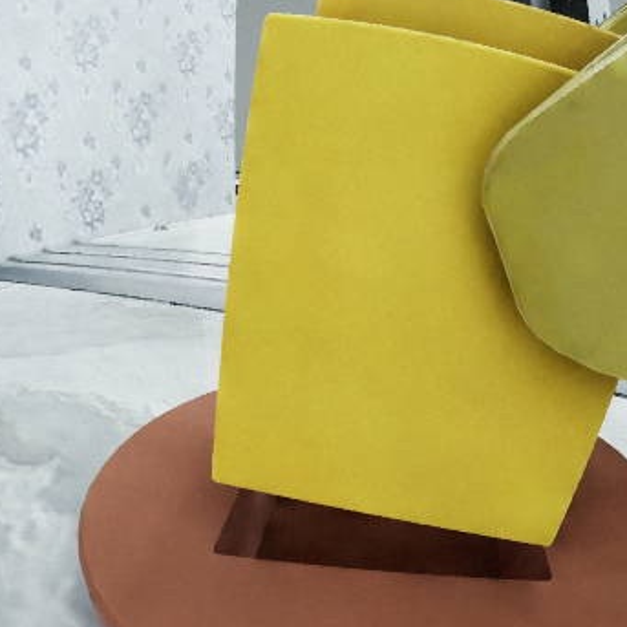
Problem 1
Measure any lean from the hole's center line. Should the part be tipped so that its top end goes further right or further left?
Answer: left
